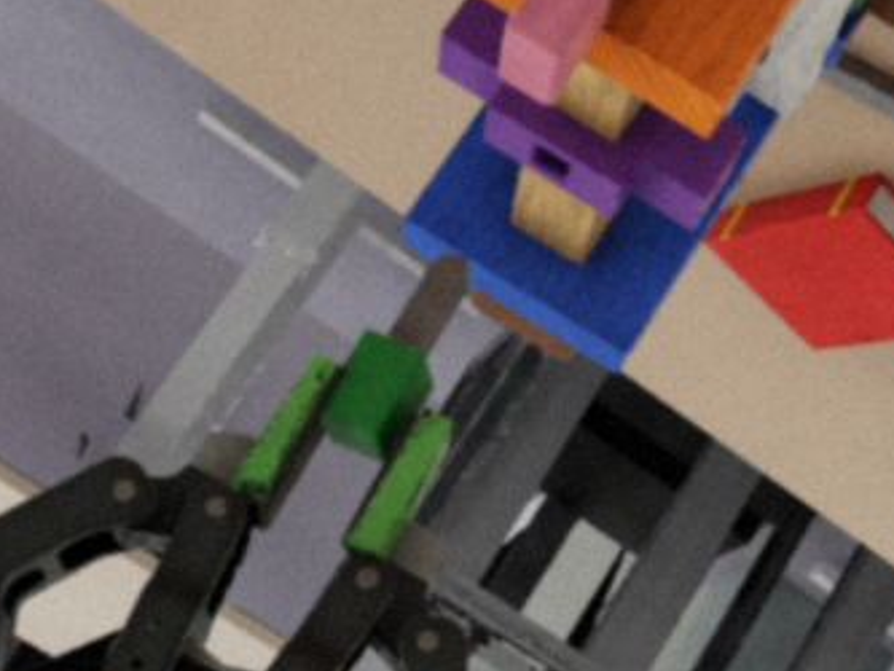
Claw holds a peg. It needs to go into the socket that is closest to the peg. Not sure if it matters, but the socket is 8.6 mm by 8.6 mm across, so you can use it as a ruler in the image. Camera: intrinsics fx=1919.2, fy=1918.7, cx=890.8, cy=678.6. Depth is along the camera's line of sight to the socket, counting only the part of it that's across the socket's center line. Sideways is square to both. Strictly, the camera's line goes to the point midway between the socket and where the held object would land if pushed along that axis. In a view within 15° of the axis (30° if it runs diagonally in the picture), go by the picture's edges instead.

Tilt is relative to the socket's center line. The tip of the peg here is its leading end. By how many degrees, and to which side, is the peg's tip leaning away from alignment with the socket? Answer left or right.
3 degrees, left

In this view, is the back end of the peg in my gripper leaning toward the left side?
No

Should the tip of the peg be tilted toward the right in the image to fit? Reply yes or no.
yes

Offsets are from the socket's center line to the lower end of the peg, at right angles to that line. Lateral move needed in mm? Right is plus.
4.8 mm

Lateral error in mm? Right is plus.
-4.8 mm

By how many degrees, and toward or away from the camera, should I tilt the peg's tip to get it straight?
4 degrees, toward the camera.

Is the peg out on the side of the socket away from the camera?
Yes

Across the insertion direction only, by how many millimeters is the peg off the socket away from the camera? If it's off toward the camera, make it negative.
+3.9 mm

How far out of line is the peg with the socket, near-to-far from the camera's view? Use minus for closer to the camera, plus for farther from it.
+3.9 mm
